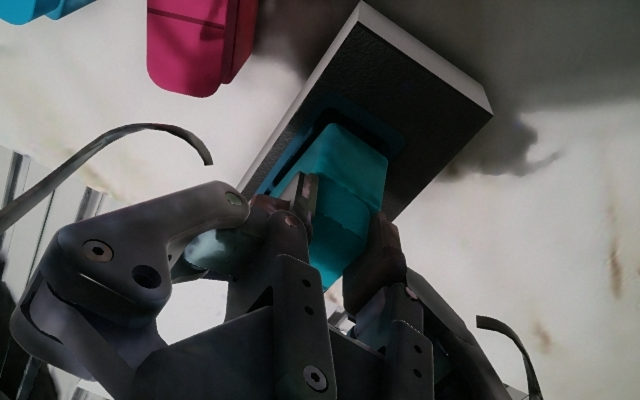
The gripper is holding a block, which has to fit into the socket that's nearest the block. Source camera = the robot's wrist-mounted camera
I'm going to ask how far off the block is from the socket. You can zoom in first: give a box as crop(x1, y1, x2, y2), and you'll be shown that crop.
crop(230, 70, 460, 300)
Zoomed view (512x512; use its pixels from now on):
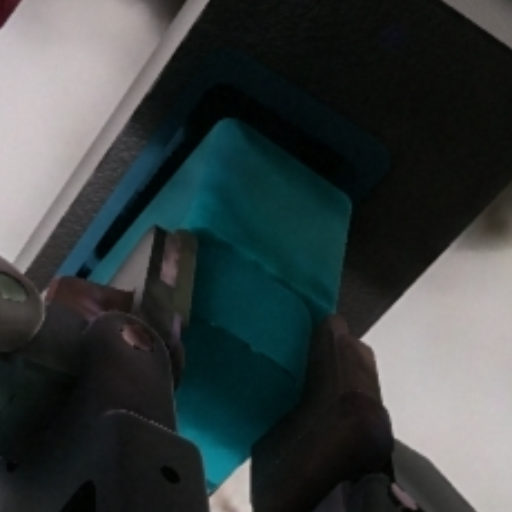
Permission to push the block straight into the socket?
Not yet. Tilt the block's back end 3.1 deg to the right and 3.1 deg toward the viewer, pivoting on its leading end. Roll it 2.5 deg anticlockwise, as seen from its back end. Then slide it straight in.
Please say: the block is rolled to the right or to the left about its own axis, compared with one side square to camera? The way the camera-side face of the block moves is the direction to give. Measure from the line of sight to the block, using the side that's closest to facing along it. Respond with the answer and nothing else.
Right
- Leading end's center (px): (202, 257)
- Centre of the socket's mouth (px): (202, 239)
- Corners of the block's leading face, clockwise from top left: (227, 109), (359, 202), (181, 381), (62, 306)
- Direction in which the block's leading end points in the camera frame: [0.17, -0.60, 0.78]
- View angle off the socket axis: 32.9 deg
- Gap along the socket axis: 7 mm
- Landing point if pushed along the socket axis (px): (205, 240)
